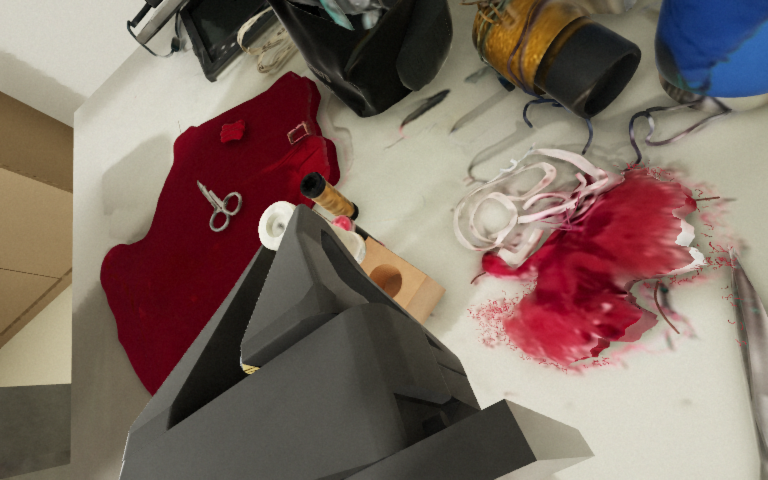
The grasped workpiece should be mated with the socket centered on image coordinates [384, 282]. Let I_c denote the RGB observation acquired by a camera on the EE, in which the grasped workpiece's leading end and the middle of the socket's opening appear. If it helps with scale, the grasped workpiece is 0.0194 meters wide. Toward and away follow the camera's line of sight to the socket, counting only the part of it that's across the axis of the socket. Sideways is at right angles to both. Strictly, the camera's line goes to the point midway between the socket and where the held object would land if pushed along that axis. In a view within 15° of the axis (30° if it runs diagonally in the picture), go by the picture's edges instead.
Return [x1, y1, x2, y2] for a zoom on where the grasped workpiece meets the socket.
[270, 160, 460, 350]
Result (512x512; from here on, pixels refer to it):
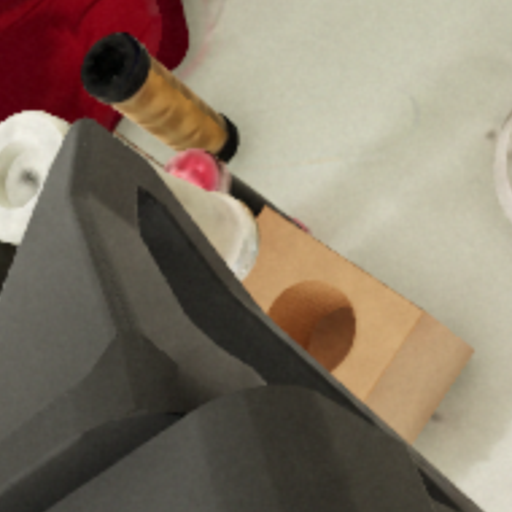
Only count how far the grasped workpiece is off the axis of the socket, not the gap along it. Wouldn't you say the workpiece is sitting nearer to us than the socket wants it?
No
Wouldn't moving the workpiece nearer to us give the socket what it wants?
Yes
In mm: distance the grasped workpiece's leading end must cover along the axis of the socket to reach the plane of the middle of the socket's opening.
31.5 mm
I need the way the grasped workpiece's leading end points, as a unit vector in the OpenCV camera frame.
[0.42, 0.21, 0.88]
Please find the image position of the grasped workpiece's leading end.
[219, 244]
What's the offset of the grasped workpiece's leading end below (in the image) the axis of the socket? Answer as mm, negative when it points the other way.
-6.5
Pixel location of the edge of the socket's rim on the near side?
[349, 352]
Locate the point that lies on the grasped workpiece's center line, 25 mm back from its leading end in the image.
[147, 219]
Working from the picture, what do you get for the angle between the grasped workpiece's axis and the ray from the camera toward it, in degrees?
32.4
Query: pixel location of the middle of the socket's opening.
[308, 328]
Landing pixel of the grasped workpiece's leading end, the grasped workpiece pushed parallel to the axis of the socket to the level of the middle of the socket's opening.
[285, 283]
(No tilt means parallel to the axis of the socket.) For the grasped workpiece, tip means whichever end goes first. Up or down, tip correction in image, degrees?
Down 6.3°
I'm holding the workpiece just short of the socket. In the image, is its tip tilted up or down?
Up
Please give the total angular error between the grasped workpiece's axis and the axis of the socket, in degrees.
6.8
